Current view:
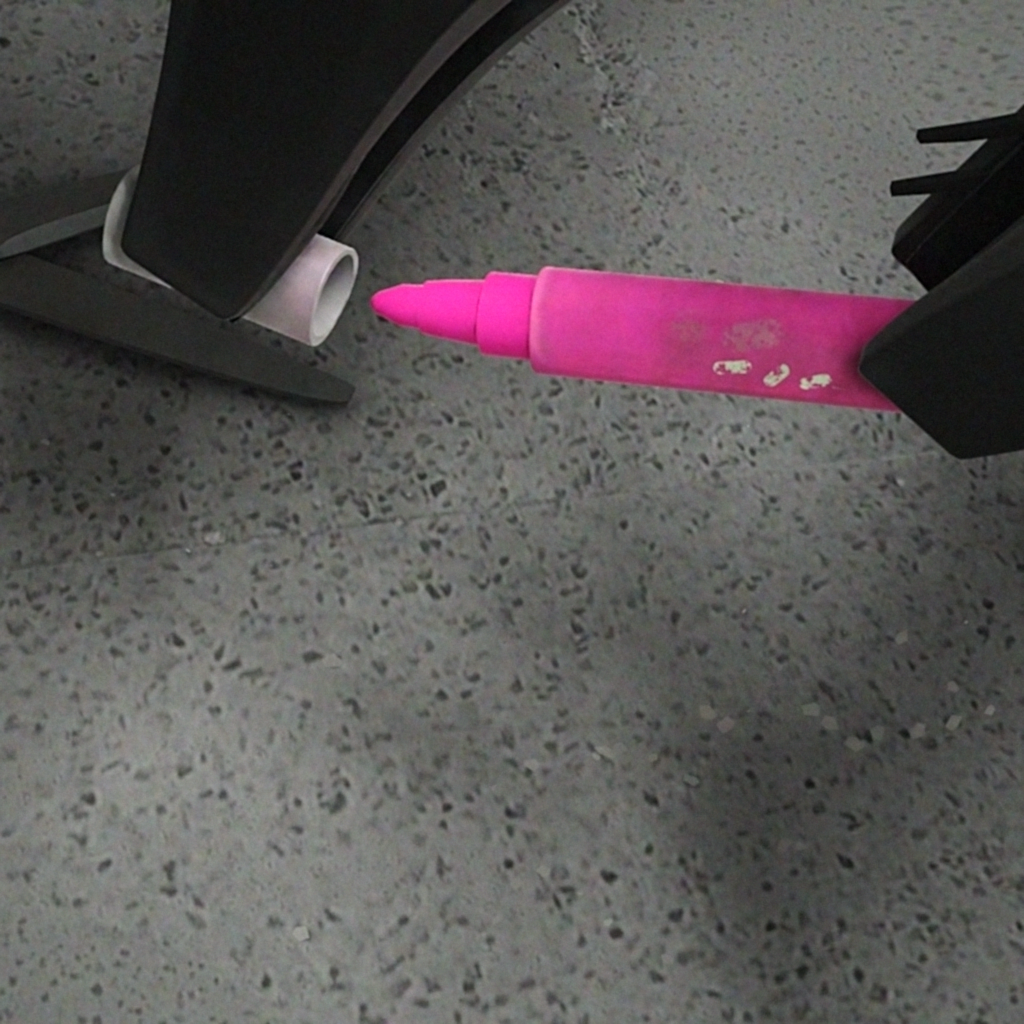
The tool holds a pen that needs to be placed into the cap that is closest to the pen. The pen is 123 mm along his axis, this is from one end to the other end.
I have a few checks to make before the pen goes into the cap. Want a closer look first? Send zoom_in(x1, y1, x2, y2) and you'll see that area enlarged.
zoom_in(260, 190, 540, 470)
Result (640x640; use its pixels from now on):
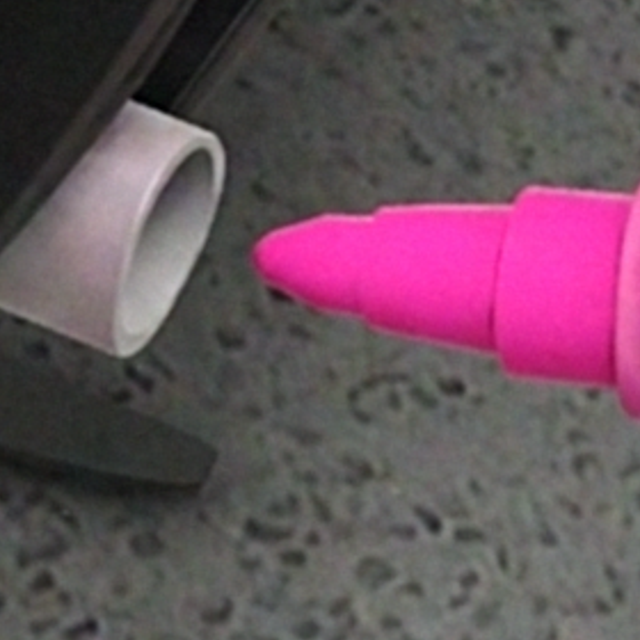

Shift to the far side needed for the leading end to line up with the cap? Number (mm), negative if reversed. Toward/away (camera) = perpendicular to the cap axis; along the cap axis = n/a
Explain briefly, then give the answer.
Leading end at (254, 256), cap at (168, 240)
Gap along the axis ≈ 6.1 mm
Pushed straight in, it lands at (166, 220)
Its miss has a component of 9.7 px to the near side
Scale that way ≈ 4.66 px/mm
Offset = 9.7 / 4.66 = 2.1 mm
Final answer: 2.1

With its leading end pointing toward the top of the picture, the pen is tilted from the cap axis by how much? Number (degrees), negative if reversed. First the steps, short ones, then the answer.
Leading end at (254, 256)
20 mm back along its center line: (566, 286)
If it were straight, that would be at (546, 376)
The difference has a component of 90.0 px toward the top of the picture
At about 16.4 px/mm, that's 90.0 / 16.4 = 5.5 mm
Its tail end leans asin(5.5 / 20) = 16° that way, so its leading end points toward the bottom of the picture
Final answer: -16

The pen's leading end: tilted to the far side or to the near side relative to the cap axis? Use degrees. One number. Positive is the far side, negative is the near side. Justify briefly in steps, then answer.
If it were straight, the pen would be seen about 74° from end-on
It's seen about 73° from end-on
Its tail end leans 74 - 73 = 1° to the near side, so its leading end points to the far side
Final answer: 1
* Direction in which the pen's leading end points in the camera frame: [-0.96, -0.11, 0.25]
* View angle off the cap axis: 73 deg
